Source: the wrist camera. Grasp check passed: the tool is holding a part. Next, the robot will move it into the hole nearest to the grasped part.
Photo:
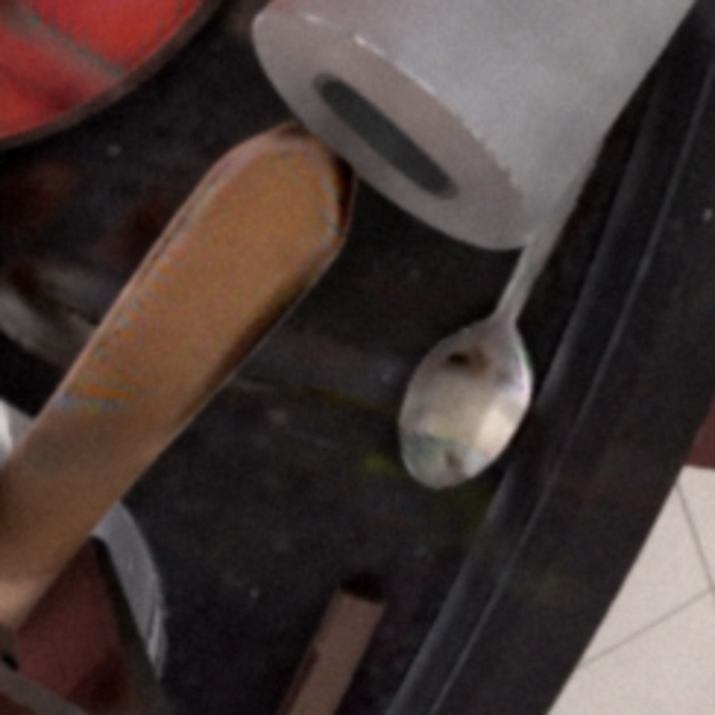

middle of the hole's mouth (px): [385, 137]
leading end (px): [323, 148]
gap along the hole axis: 5.6 mm
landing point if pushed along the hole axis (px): [342, 126]
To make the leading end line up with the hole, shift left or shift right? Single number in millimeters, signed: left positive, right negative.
-7.3
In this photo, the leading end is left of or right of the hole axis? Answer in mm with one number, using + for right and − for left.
-7.3
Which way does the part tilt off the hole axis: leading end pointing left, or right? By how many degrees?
left, 3°
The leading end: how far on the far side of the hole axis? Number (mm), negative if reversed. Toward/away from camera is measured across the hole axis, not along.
11.1
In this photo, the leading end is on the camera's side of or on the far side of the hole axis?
far side
